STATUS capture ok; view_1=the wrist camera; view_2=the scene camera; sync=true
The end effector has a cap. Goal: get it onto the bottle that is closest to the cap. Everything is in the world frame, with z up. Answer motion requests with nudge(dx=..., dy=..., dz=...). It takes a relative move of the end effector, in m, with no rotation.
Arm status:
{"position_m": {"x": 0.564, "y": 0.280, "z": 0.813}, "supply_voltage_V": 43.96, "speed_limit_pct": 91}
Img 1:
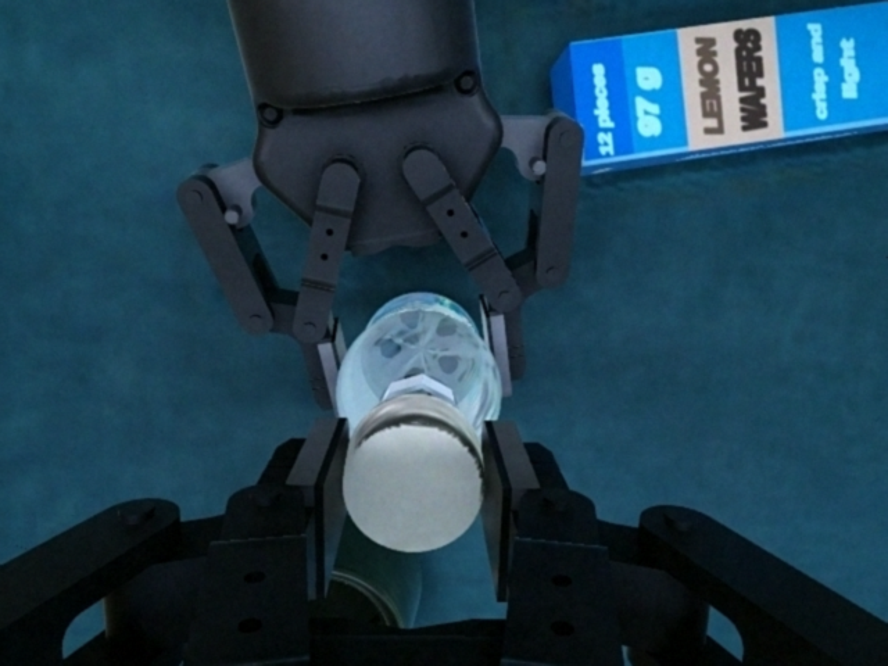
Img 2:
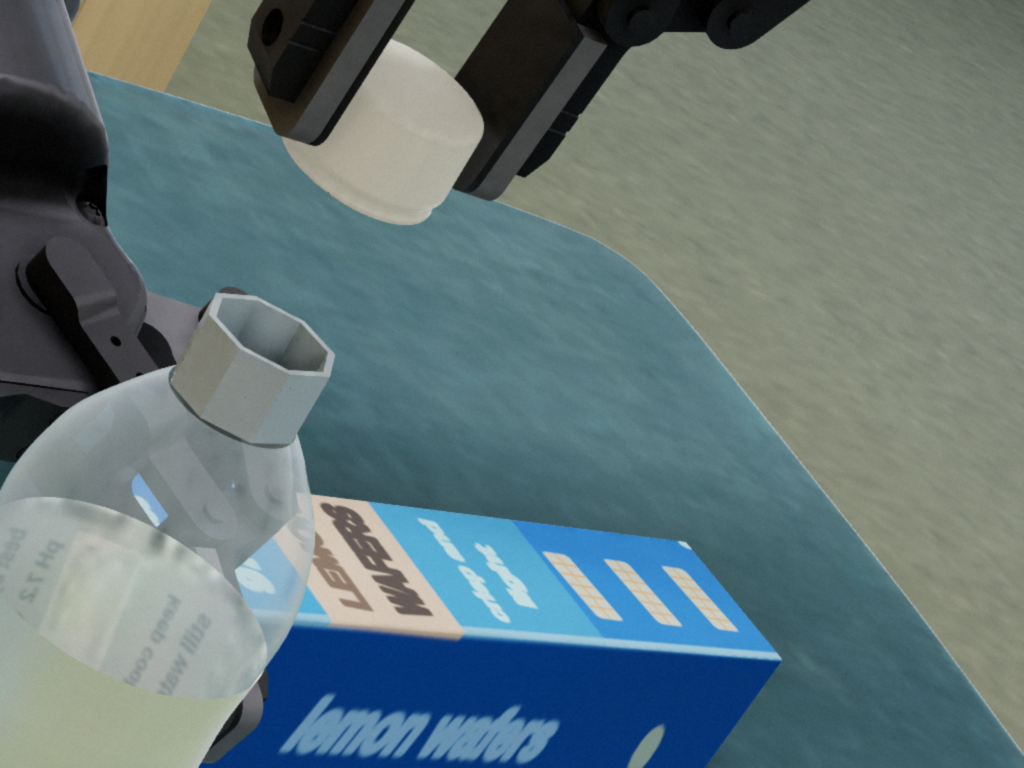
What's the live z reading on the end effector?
0.813 m
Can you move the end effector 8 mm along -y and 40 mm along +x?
nudge(dx=0.040, dy=-0.008, dz=0.000)
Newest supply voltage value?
43.96 V
